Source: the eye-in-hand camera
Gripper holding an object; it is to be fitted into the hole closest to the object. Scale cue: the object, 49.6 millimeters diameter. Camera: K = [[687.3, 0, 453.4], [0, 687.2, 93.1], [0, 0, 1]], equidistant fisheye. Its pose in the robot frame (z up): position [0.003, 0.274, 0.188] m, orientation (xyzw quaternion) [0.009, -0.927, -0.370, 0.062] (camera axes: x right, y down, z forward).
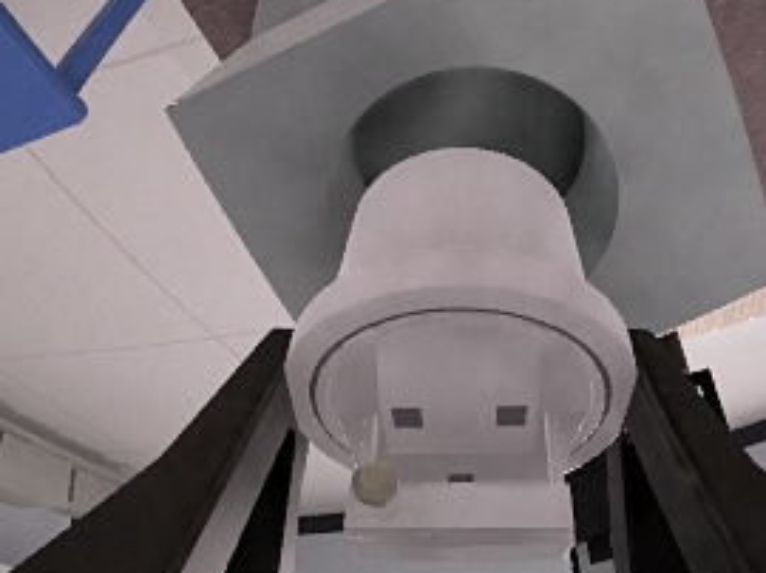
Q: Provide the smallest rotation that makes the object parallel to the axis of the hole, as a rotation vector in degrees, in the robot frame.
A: [10, 0, -2]
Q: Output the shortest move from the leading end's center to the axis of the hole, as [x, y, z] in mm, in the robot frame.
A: [-2.3, -3.1, -1.2]
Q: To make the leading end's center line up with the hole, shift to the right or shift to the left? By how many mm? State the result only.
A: Right, 2.5 mm
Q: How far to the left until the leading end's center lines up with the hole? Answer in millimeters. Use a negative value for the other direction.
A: -2.5
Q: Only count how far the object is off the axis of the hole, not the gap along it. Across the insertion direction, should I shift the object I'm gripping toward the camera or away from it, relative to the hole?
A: I should shift it toward the camera.
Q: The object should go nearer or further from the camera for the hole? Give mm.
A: Nearer, 3.2 mm.
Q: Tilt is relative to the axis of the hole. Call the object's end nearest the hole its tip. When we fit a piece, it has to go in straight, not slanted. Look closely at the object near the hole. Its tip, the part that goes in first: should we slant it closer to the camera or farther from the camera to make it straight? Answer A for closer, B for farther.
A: B
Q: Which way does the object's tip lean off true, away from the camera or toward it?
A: Toward
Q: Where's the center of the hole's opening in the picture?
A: [474, 210]
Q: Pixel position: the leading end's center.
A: [461, 238]
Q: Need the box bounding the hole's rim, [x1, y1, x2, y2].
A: [327, 67, 619, 327]
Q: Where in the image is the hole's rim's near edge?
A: [467, 66]
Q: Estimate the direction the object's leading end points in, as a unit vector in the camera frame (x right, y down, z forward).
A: [0.01, -0.46, 0.89]
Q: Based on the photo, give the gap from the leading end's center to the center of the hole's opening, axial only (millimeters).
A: 4.9 mm
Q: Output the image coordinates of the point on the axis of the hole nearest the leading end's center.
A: [474, 222]
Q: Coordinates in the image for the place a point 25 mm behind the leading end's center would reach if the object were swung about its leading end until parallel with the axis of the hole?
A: [463, 319]
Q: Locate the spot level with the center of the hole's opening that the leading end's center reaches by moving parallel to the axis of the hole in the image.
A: [461, 225]
